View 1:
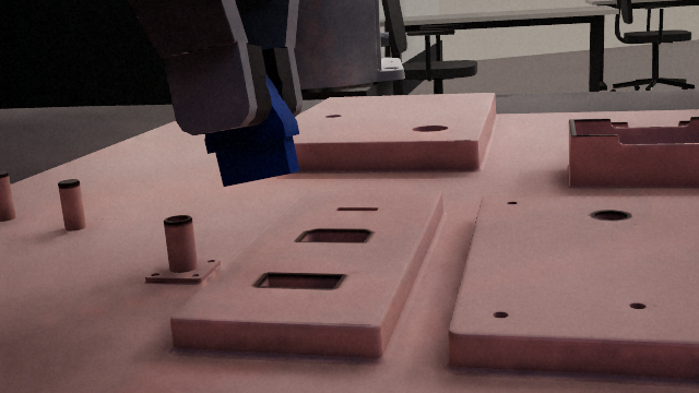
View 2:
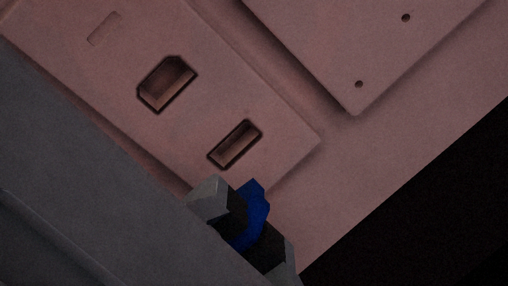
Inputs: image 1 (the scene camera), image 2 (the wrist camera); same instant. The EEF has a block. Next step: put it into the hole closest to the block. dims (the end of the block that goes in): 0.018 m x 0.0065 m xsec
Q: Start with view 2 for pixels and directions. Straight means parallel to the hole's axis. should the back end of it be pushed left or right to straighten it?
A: right
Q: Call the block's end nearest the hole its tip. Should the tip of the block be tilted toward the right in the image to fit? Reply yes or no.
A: no
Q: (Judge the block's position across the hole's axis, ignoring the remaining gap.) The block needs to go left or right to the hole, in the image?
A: Right
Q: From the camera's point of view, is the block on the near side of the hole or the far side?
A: The far side.
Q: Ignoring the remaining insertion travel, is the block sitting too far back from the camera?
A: Yes.
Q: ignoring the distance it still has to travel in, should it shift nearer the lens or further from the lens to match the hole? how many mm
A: nearer the lens, 6.0 mm
